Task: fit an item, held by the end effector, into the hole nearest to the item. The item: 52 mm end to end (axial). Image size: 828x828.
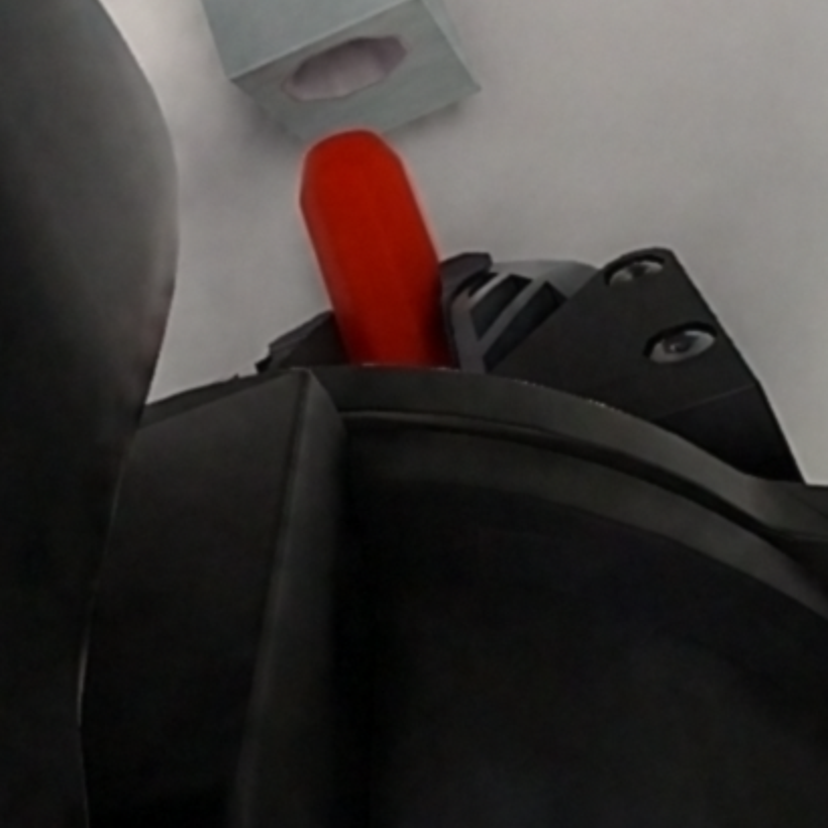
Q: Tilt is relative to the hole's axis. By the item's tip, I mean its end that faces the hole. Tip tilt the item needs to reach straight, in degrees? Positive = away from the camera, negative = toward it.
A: -3°
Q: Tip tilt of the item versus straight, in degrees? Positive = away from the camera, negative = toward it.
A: +3°
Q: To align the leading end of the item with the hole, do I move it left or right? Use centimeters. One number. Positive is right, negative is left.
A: 0.6
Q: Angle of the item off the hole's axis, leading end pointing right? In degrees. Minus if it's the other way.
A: 0
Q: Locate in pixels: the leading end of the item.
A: (340,147)
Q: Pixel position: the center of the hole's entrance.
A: (346,69)
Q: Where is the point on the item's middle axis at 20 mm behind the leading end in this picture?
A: (379,259)
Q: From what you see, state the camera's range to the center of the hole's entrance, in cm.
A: 20.0 cm
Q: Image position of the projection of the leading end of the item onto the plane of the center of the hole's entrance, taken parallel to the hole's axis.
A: (316,83)
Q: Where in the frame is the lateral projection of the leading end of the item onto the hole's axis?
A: (370,134)
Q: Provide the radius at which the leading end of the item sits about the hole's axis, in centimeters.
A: 0.6
